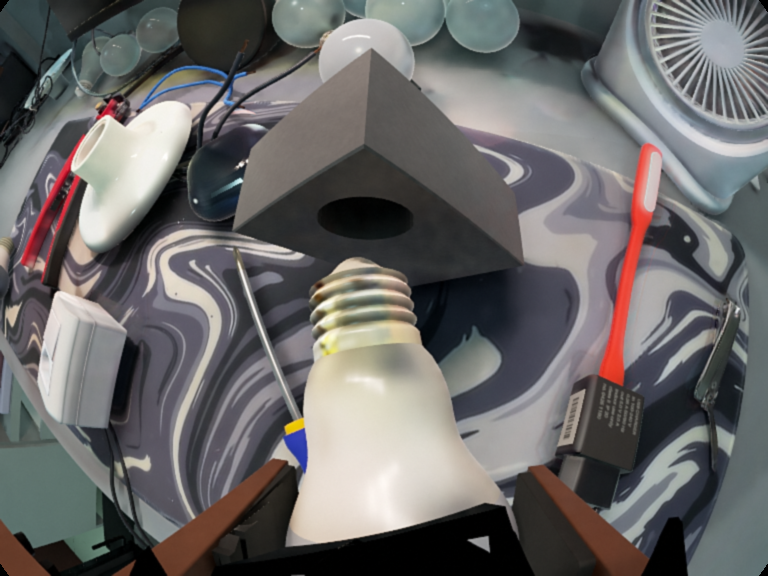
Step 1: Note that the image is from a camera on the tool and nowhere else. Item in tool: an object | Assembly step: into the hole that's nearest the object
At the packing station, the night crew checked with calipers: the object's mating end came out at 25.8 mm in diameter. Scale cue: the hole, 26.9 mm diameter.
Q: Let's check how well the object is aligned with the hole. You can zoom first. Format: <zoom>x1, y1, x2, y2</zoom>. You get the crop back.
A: <zoom>180, 126, 630, 576</zoom>
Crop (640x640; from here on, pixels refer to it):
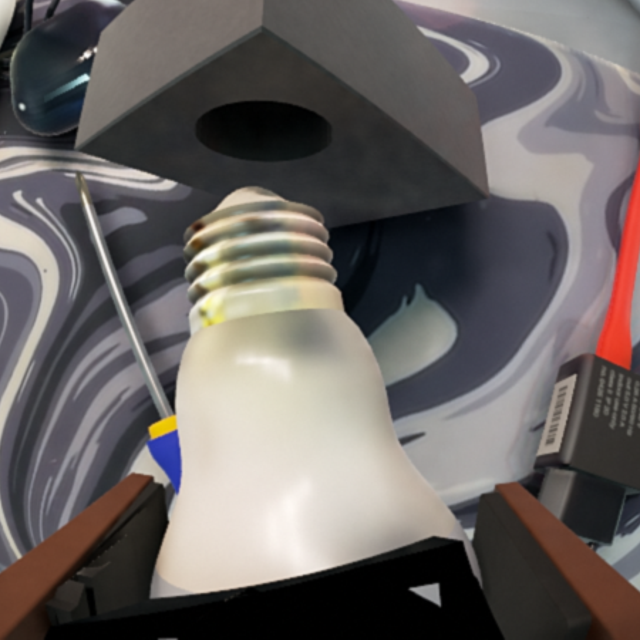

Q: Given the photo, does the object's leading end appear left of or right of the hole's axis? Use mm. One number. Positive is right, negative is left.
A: -2

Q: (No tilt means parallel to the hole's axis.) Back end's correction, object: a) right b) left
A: b

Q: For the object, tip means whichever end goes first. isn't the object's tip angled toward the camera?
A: no

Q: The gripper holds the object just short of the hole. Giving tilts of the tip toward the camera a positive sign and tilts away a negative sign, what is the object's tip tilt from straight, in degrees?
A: -9°

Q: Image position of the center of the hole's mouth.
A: (263, 135)

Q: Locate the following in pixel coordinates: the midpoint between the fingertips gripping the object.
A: (321, 557)

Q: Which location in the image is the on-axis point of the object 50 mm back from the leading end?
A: (293, 477)

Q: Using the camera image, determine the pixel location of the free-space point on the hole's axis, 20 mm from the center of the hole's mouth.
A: (259, 236)

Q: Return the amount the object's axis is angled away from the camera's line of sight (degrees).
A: 63°

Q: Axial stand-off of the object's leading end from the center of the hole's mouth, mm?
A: 12 mm

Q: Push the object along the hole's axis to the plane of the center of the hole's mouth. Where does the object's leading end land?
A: (251, 135)

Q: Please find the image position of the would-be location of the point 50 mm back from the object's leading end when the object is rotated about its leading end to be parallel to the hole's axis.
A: (240, 472)

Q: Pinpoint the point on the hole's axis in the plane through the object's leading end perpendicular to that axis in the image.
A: (261, 196)
